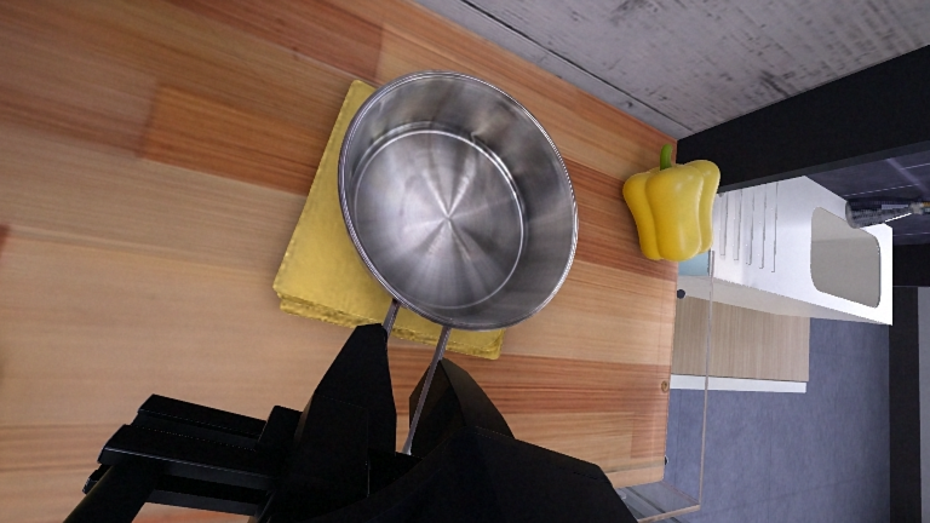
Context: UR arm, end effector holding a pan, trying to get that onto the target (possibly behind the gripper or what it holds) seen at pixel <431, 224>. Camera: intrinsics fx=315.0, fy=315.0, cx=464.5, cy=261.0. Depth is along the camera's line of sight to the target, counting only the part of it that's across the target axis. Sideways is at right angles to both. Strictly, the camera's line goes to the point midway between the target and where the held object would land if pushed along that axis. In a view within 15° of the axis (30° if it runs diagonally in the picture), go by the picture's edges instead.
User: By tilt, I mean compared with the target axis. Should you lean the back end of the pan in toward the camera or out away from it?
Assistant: toward

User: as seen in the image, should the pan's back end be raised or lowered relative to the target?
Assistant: it should be lowered.

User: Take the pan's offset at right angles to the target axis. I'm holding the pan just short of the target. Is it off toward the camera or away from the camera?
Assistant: It's off away from the camera.
